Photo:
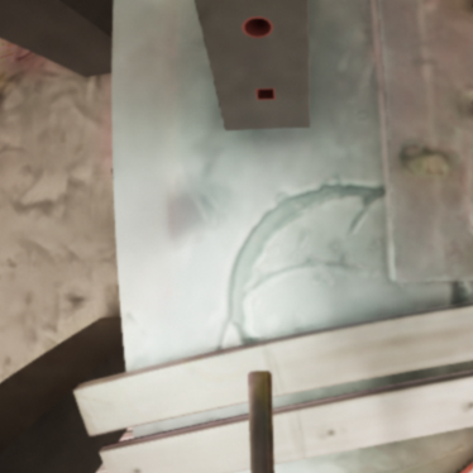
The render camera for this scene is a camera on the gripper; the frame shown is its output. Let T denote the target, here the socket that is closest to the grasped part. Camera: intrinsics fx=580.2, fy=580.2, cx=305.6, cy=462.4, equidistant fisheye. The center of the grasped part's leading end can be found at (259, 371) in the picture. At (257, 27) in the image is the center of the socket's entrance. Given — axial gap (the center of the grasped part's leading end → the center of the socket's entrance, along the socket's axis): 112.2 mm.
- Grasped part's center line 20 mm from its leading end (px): (261, 450)
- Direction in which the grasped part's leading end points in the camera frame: [-0.02, -0.99, -0.12]
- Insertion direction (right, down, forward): [-0.01, -1.00, 0.07]
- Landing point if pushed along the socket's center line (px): (266, 43)

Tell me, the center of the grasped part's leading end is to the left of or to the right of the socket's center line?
Right

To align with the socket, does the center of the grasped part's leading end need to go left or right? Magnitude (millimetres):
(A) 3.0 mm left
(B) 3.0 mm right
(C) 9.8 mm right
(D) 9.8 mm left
A

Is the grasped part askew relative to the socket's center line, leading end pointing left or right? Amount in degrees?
Left, 2 degrees

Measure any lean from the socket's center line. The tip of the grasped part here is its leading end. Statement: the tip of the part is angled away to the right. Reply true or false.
false

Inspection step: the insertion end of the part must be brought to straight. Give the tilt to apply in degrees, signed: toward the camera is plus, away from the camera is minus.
-11°

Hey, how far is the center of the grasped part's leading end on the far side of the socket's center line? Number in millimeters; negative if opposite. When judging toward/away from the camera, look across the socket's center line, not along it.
7.6

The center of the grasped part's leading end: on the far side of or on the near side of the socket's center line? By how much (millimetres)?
Far side, 7.6 mm
